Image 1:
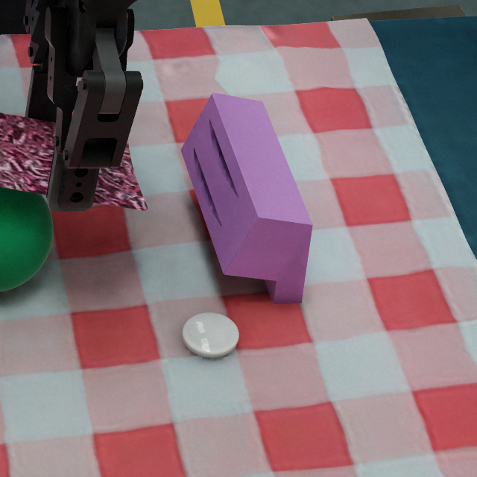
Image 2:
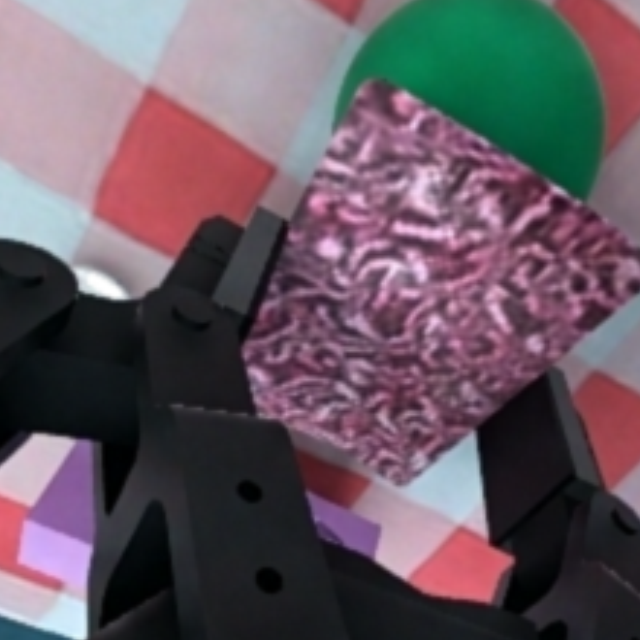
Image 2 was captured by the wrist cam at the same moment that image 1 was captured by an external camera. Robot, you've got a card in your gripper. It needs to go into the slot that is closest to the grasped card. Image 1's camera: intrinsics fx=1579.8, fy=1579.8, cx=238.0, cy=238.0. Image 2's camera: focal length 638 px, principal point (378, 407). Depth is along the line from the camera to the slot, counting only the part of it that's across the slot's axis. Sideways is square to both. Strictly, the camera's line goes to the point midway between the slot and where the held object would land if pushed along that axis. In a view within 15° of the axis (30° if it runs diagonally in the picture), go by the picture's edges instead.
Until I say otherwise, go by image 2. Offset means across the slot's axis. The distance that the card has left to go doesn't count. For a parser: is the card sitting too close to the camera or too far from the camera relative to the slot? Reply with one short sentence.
It is too close to the camera.
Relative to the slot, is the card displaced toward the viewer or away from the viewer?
Toward the viewer
